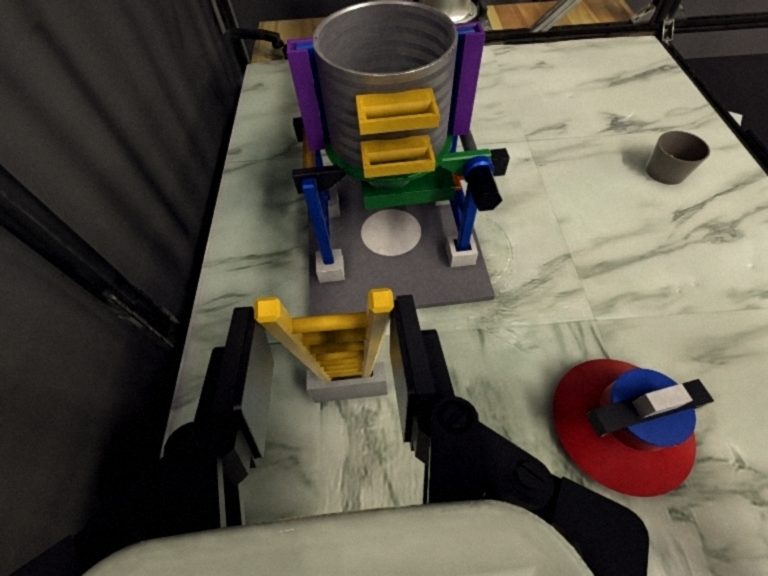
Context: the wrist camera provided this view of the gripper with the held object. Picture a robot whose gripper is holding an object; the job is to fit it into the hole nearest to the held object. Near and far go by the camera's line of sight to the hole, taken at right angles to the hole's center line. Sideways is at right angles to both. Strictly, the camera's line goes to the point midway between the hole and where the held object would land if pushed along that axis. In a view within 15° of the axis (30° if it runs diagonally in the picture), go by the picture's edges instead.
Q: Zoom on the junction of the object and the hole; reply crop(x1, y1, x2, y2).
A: crop(260, 220, 430, 390)
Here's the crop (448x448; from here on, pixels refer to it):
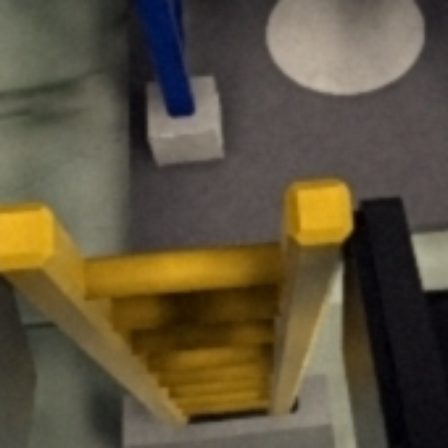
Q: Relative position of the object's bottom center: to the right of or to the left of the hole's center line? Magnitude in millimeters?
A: 2.7 mm left
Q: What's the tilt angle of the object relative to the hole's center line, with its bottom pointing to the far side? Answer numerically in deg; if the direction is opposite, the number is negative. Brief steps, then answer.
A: Bottom at (227, 410)
50 mm back along its center line: (223, 396)
If it were straight, that would be at (208, 355)
The difference has a component of 40.5 px to the near side
At about 2.99 px/mm, that's 40.5 / 2.99 = 13.5 mm
Its rear end leans asin(13.5 / 50) = 16° that way, so its bottom points to the far side
=> +16
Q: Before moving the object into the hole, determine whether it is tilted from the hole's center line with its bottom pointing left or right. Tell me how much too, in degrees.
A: 0°
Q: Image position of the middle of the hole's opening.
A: (234, 406)
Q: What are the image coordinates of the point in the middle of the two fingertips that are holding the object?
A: (182, 280)
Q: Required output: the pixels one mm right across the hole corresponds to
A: 2.8
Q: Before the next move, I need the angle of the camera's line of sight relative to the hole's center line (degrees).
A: 21
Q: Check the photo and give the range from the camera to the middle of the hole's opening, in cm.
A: 39.0 cm
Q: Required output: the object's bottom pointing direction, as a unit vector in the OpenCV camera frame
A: [-0.06, 0.30, 0.95]
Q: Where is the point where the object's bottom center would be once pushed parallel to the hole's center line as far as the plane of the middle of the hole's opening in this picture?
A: (229, 414)
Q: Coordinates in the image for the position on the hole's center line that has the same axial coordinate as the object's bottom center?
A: (233, 402)
